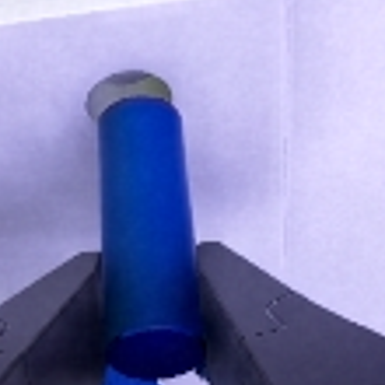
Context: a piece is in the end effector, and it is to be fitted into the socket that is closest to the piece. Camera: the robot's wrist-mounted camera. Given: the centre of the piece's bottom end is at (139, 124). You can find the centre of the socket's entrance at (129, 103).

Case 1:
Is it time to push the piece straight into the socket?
Not yet. Tilt the piece's rear end 3 deg to the right, pivoting on its leading end. Move the piece 1 mm to the left and 2 mm further from the camera. Then push it straight in.
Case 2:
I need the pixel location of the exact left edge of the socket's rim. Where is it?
(85, 109)
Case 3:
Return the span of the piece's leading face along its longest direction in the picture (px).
86
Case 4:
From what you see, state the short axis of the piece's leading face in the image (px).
59
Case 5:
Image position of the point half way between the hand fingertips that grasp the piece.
(160, 264)
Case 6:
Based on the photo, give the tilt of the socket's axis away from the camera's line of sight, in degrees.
45
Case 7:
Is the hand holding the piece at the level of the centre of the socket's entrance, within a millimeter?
no
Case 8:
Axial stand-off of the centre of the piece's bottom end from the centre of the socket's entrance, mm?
8 mm
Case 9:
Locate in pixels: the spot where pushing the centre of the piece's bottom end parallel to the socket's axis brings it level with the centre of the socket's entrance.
(135, 94)
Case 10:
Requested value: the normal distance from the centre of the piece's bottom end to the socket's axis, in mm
3
